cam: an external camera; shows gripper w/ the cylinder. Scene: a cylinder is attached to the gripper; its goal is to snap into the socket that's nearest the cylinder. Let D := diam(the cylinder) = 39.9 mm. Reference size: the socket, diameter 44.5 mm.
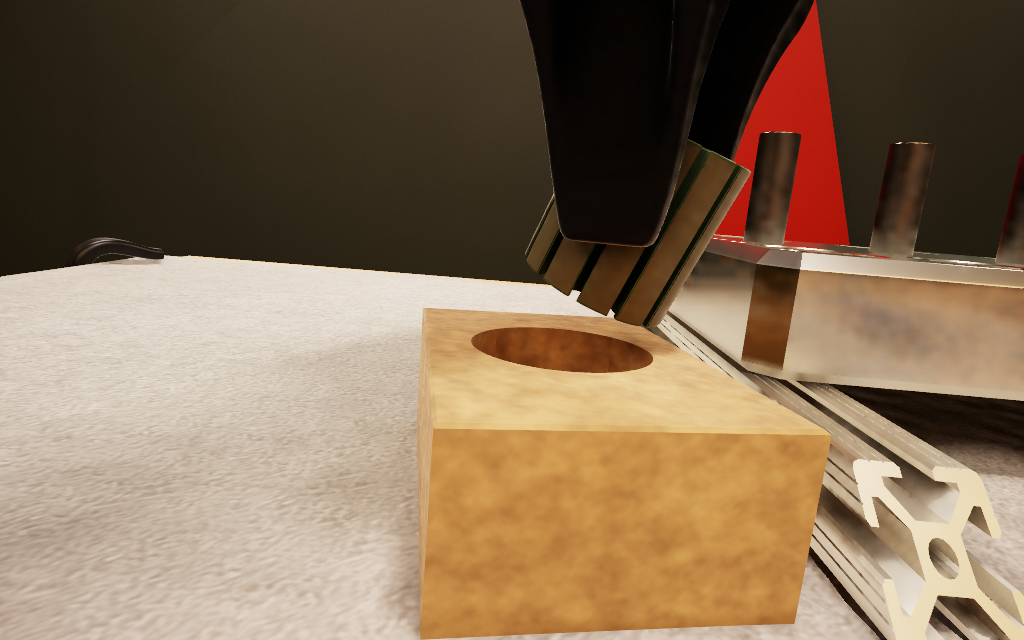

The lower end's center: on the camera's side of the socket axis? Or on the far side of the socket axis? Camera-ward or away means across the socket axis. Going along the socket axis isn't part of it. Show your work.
Lower end at [592, 286], socket at [561, 346]
Gap along the axis ≈ 14.0 mm
Pushed straight in, it lands at [586, 337]
Its miss has a component of 12.1 px away from the camera
Scale that way ≈ 0.83 px/mm
Offset = 12.1 / 0.83 = 14.6 mm
Answer: far side
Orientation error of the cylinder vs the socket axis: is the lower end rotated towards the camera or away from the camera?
away
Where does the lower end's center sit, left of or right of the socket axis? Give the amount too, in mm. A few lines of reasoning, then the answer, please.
Lower end at [592, 286], socket at [561, 346]
Gap along the axis ≈ 14.0 mm
Pushed straight in, it lands at [586, 337]
Its miss has a component of 24.6 px right
Scale that way ≈ 3.89 px/mm
Offset = 24.6 / 3.89 = 6.3 mm
Answer: right, 6.3 mm
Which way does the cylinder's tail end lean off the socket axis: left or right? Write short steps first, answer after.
Lower end at [592, 286]
10 mm back along its center line: [610, 253]
If it were straight, that would be at [596, 248]
The difference has a component of 14.0 px right
At about 3.87 px/mm, that's 14.0 / 3.87 = 3.6 mm
Its tail end leans asin(3.6 / 10) = 21° that way, so its lower end points left
Answer: right
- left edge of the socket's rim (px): [472, 337]
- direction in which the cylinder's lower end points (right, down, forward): [-0.41, 0.84, 0.36]
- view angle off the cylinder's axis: 75°
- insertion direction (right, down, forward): [-0.08, 0.98, 0.19]
